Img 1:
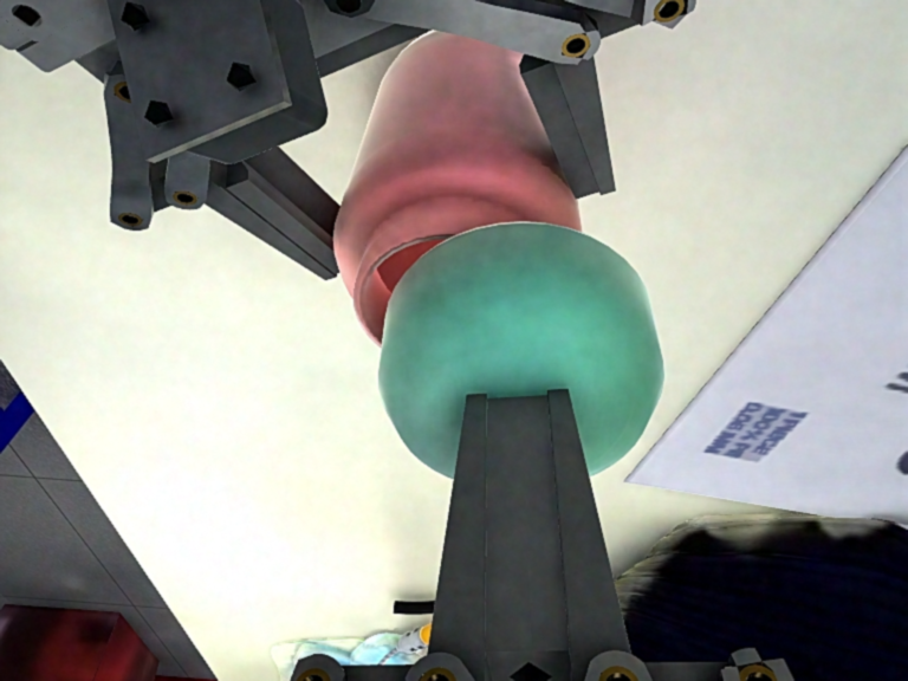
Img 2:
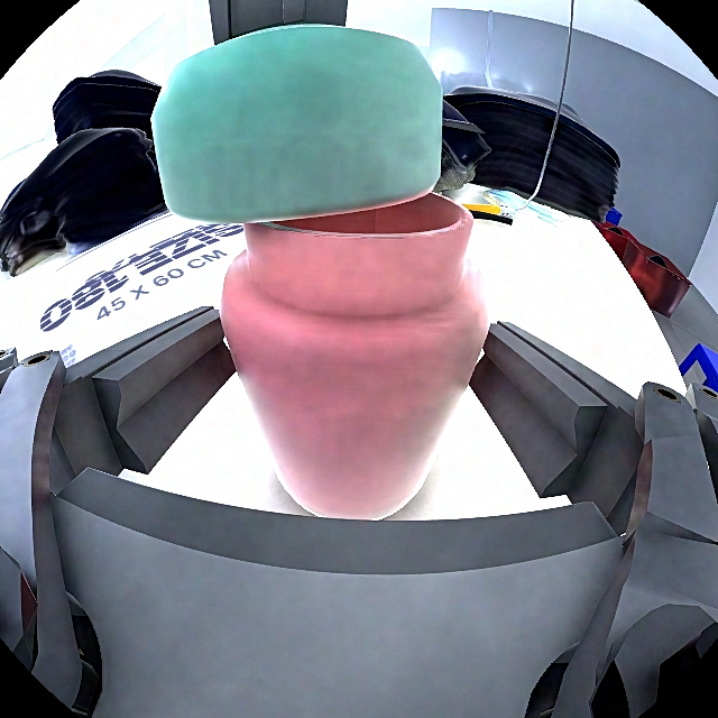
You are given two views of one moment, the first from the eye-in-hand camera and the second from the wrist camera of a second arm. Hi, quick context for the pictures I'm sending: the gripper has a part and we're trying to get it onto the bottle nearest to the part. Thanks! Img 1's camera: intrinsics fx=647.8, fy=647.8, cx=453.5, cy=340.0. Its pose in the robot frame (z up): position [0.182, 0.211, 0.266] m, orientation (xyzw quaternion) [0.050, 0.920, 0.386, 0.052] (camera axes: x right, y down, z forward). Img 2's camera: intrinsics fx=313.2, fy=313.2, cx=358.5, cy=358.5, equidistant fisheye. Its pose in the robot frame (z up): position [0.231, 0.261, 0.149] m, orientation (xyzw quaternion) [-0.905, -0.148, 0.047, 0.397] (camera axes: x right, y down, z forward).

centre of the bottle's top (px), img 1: (452, 309)
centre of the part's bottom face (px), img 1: (515, 326)
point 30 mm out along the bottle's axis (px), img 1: (445, 389)
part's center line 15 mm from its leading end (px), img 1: (517, 362)
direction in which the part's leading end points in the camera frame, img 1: [0.05, -0.67, 0.74]
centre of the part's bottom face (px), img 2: (300, 177)
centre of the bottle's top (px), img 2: (357, 198)
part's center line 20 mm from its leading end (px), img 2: (294, 108)
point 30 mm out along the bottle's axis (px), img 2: (361, 81)
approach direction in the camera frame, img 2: [-0.03, 0.73, 0.68]
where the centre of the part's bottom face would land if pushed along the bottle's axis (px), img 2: (300, 191)
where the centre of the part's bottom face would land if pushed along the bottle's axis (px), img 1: (515, 316)
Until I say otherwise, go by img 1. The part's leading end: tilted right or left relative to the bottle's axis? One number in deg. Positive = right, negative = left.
-1
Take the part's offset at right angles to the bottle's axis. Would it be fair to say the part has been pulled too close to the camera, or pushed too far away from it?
pushed
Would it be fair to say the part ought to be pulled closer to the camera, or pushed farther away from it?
pulled
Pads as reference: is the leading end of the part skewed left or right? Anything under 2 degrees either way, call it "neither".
neither
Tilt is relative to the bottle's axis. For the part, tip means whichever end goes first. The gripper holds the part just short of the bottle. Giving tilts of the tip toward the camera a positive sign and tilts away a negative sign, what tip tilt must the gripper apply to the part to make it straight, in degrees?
+4°
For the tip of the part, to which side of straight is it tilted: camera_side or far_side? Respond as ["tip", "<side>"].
["tip", "far_side"]
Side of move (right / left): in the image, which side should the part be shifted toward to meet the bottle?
Left
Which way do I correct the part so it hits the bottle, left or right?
left
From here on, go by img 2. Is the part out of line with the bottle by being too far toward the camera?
No
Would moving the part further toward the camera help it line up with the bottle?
Yes
